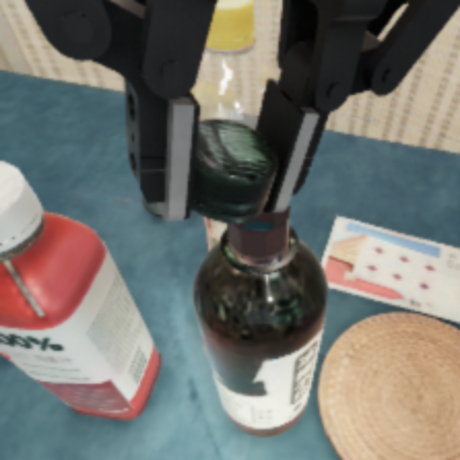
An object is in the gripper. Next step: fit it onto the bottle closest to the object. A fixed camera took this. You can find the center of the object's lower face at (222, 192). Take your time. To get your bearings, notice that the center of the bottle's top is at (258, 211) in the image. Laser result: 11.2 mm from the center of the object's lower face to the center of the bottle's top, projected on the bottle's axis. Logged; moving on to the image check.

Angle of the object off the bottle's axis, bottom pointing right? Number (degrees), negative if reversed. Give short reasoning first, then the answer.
Bottom at (222, 192)
10 mm back along its center line: (228, 168)
If it were straight, that would be at (219, 167)
The difference has a component of 8.9 px right
At about 3.19 px/mm, that's 8.9 / 3.19 = 2.8 mm
Its upper end leans asin(2.8 / 10) = 16° that way, so its bottom points left
Final answer: -16
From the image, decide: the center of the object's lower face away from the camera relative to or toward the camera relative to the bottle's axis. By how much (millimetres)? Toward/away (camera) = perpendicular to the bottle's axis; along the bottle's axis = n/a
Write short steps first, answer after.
Bottom at (222, 192), bottle at (258, 211)
Gap along the axis ≈ 11.2 mm
Pushed straight on, it lands at (225, 217)
Its miss has a component of 4.3 px toward the camera
Scale that way ≈ 1.92 px/mm
Offset = 4.3 / 1.92 = 2.2 mm
Final answer: 2.2 mm toward
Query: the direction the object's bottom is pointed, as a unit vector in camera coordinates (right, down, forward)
[-0.32, 0.56, 0.76]
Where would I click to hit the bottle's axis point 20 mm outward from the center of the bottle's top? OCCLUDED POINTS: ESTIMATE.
(257, 164)
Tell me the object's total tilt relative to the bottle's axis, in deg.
16
